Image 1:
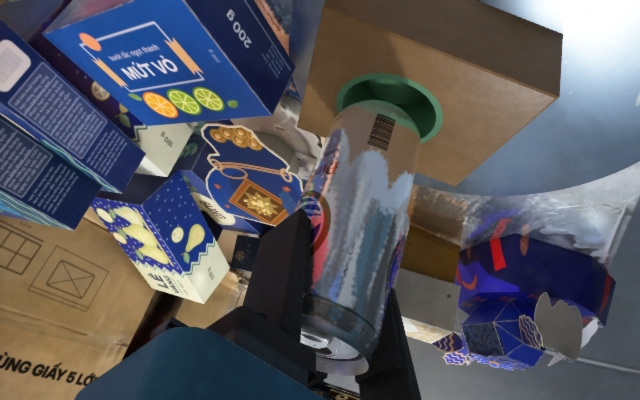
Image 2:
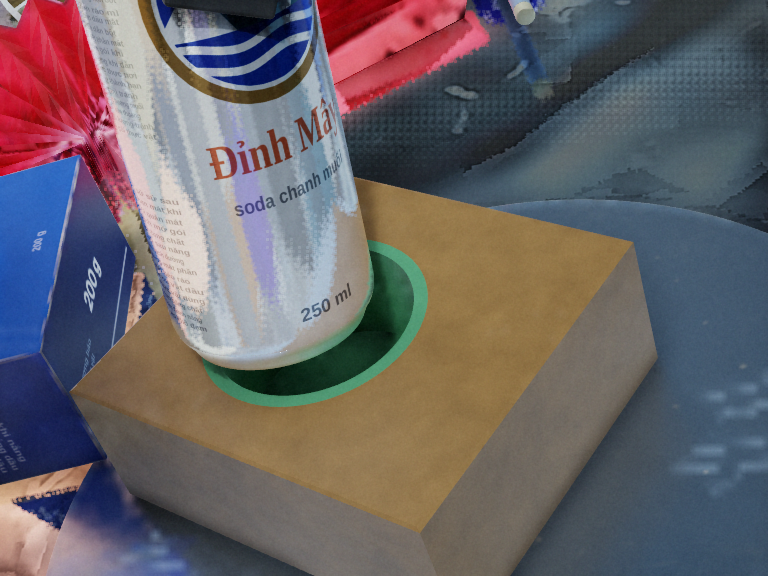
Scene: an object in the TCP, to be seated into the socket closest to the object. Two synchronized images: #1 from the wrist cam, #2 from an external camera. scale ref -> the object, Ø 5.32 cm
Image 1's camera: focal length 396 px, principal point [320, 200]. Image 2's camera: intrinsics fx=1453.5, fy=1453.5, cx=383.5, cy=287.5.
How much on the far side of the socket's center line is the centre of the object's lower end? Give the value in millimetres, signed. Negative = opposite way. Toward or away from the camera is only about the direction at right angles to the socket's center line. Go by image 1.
9

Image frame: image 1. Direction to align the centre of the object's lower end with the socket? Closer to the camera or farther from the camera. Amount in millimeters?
closer, 9 mm

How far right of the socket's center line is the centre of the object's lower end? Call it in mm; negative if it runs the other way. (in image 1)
-3

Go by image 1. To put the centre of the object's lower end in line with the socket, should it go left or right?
right

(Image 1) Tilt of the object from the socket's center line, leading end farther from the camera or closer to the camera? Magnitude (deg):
farther, 12°

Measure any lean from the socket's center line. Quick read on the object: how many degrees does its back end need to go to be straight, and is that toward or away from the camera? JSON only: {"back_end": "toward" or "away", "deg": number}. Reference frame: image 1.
{"back_end": "away", "deg": 12}
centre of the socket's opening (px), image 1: [387, 114]
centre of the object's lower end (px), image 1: [377, 131]
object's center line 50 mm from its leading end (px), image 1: [357, 192]
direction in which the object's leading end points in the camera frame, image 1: [0.29, -0.74, 0.60]
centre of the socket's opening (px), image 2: [313, 318]
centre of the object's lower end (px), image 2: [279, 320]
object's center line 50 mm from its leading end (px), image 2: [235, 148]
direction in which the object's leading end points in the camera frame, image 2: [0.18, 0.85, 0.50]
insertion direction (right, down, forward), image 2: [0.27, 0.72, 0.64]
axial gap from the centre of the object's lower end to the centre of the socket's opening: 7 mm
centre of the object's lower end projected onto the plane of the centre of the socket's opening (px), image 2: [287, 340]
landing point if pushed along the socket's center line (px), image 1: [380, 122]
